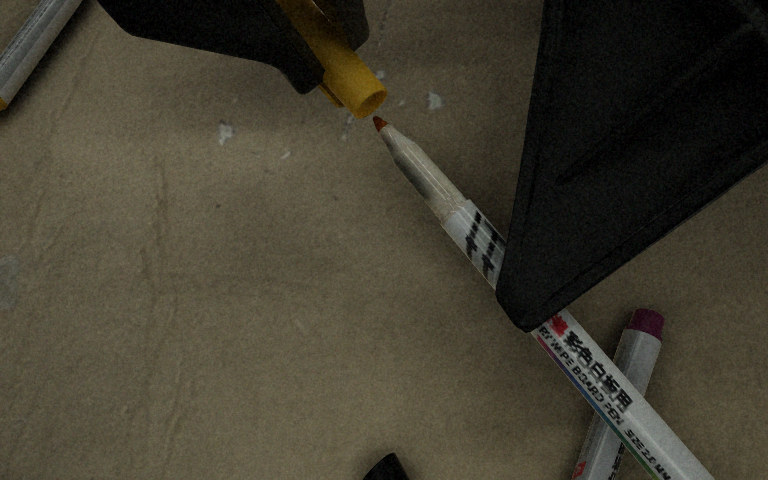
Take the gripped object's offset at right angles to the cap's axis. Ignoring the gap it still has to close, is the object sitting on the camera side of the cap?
No
